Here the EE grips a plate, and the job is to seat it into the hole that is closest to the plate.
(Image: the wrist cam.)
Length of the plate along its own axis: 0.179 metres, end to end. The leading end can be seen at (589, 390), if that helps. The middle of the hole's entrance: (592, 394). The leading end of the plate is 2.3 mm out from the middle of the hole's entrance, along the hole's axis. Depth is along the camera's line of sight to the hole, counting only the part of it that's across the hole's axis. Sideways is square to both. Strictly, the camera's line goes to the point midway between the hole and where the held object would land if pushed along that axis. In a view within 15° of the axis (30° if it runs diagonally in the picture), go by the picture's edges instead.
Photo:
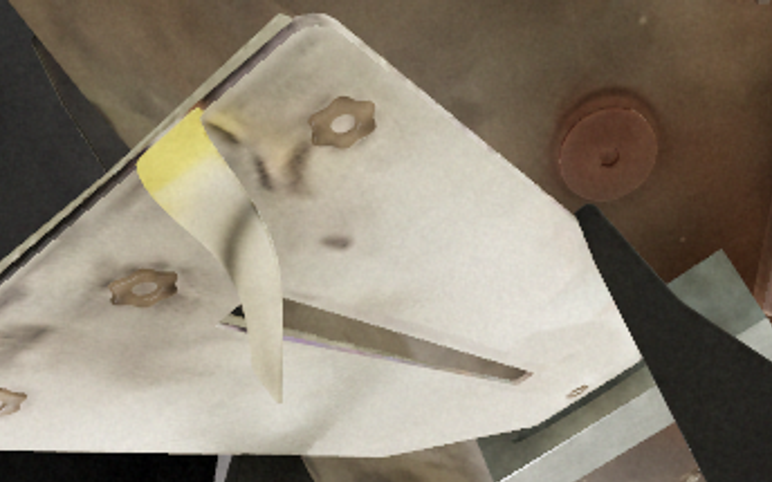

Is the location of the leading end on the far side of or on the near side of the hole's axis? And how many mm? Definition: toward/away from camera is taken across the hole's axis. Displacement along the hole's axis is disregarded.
0 mm
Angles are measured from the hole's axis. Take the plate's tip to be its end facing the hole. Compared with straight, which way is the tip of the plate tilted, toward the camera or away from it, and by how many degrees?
Away from the camera, 7°
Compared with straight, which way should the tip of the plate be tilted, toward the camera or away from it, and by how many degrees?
Toward the camera, 7°
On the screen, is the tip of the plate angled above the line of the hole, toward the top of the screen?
Yes
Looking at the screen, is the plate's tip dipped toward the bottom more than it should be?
No
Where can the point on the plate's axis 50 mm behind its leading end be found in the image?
(521, 377)
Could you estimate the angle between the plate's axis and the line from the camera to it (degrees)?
20°
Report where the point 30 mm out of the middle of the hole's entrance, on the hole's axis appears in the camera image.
(550, 371)
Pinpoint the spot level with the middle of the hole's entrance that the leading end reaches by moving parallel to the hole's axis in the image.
(592, 392)
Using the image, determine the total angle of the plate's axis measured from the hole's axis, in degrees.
9°
